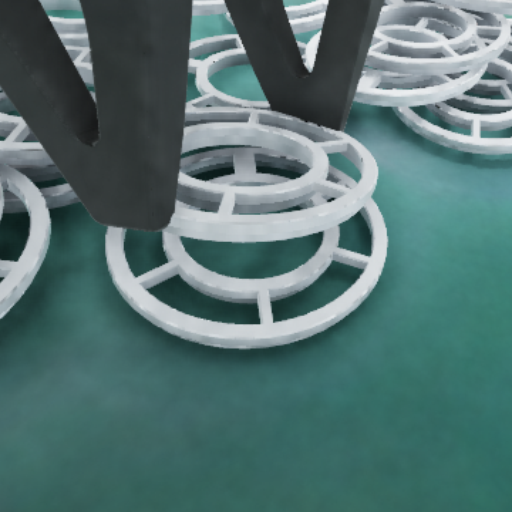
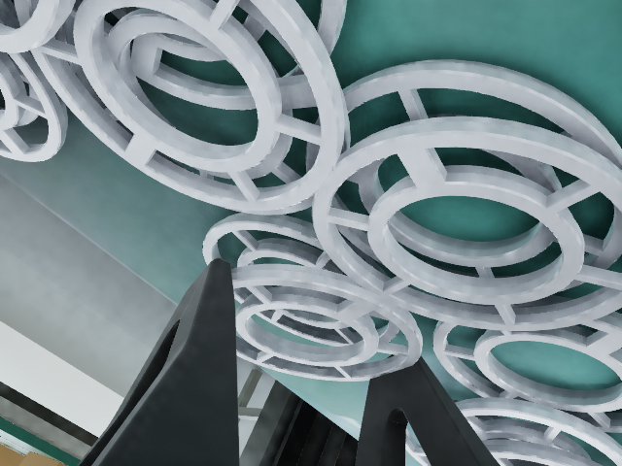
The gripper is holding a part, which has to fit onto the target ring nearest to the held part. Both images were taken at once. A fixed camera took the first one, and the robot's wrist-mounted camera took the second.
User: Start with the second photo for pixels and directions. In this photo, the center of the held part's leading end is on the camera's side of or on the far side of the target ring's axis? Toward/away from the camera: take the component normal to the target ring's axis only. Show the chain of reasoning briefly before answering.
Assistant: The second photo: leading end at [308, 320], target ring at [297, 292]
The first photo: leading end at [241, 173], target ring at [254, 224]
Let g be the gap along the axis, d the offset away from the second photo's camera, and s the offset to the right in the second photo
s ≈ 5.2 mm
In the second photo it looks 4.8 mm out along the axis: 0.9 g + 0.43 d - 0.01 s = 4.8
In the first photo it looks -2.9 mm across the axis (right is positive): 0.96 d + 0.26 s = -2.9
Solving: g = 7.5 mm, d = -4.4 mm
=> camera's side

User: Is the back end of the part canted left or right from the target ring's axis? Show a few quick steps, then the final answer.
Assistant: Leading end at [308, 320]
10 mm back along its center line: [300, 360]
If it were straight, that would be at [291, 358]
The difference has a component of 9.4 px right
At about 4.49 px/mm, that's 9.4 / 4.49 = 2.1 mm
Its back end leans asin(2.1 / 10) = 12° that way, so its leading end points left
=> right
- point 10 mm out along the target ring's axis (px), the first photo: [255, 184]
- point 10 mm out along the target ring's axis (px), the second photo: [281, 326]
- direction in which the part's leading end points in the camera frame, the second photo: [0.17, -0.82, 0.55]
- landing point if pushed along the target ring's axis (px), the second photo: [320, 294]
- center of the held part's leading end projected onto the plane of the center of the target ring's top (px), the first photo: [240, 203]

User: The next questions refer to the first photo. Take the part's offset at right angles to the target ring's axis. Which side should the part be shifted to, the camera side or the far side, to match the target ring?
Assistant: The camera side, 6.2 mm.

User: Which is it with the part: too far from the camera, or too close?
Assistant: Too far from the camera, 6.2 mm.
